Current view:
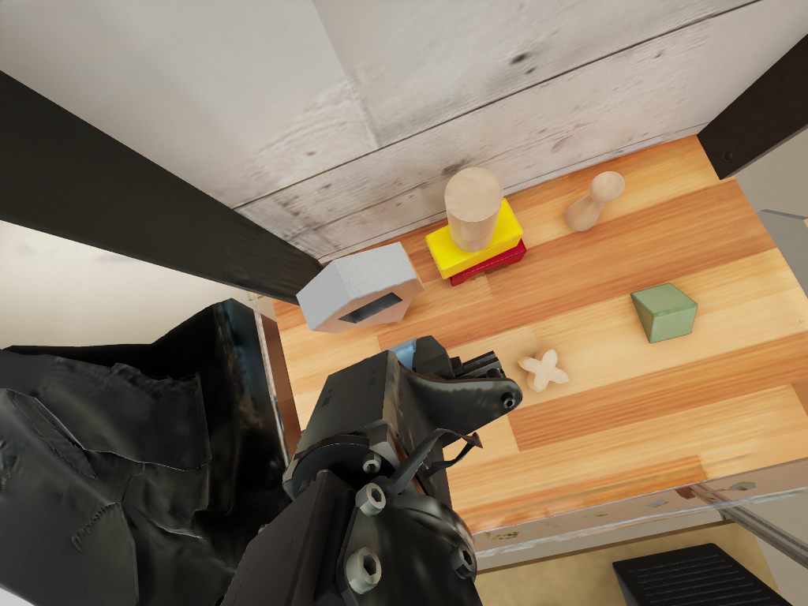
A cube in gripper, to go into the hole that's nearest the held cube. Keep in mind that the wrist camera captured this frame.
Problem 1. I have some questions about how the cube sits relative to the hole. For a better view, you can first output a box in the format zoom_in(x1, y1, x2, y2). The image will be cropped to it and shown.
zoom_in(300, 280, 430, 410)
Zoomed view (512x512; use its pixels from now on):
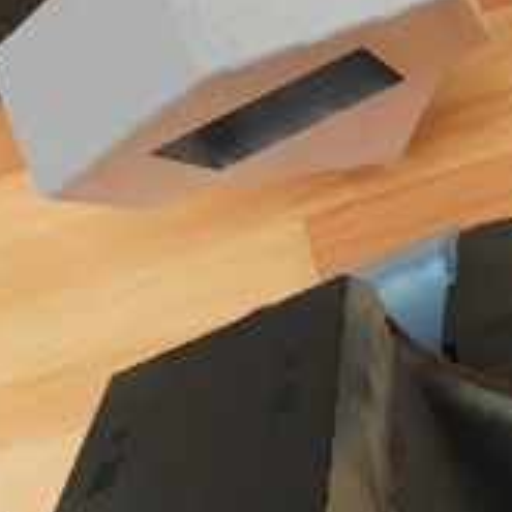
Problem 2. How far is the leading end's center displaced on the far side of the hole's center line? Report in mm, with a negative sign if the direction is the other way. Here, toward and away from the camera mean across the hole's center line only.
-4.9
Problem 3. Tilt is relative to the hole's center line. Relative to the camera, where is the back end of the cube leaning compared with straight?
Away from the camera
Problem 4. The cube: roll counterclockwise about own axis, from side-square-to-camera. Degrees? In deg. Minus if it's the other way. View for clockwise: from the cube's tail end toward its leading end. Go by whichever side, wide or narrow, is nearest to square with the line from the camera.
13
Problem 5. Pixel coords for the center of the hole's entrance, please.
[285, 114]
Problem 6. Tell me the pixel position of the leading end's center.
[355, 274]
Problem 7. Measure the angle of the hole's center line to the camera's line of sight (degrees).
77 deg
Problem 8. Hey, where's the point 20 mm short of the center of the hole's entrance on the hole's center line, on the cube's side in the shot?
[338, 235]
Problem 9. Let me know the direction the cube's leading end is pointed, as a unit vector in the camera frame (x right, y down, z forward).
[-0.41, -0.91, 0.01]
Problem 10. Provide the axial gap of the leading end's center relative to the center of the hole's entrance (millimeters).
26.7 mm
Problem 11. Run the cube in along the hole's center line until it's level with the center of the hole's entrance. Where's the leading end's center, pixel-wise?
[281, 107]
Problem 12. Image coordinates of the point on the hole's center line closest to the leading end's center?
[357, 276]
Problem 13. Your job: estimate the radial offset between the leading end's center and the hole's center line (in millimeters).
4.9 mm
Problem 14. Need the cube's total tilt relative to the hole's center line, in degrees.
11 deg
